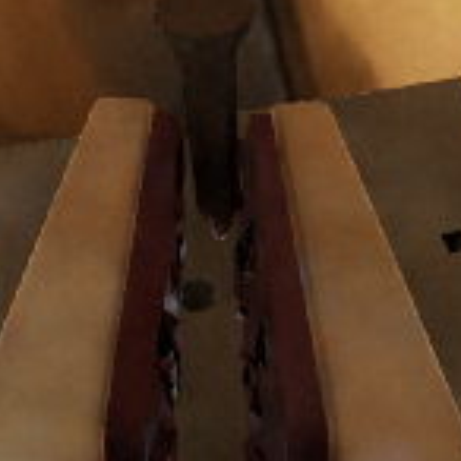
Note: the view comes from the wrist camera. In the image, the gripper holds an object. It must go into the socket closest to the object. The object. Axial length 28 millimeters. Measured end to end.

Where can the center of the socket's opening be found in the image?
(196, 295)

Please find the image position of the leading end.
(219, 236)

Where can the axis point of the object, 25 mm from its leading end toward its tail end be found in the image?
(206, 33)

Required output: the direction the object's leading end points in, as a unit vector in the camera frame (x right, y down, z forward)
[0.02, 0.80, 0.61]

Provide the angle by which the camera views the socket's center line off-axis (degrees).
30.8 degrees

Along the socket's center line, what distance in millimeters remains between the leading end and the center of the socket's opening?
24.4 mm

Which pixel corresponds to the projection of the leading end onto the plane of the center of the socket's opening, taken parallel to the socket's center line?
(223, 345)

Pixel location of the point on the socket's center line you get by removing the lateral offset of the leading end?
(187, 179)

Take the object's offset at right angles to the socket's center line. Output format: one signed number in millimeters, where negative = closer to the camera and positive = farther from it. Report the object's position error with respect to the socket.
-7.7

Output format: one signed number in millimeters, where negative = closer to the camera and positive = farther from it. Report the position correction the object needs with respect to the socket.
7.7

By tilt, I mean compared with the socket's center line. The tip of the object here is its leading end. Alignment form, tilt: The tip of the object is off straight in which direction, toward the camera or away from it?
The tip is off straight by 5.2° toward the camera.

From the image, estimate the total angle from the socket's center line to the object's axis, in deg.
5.3 degrees
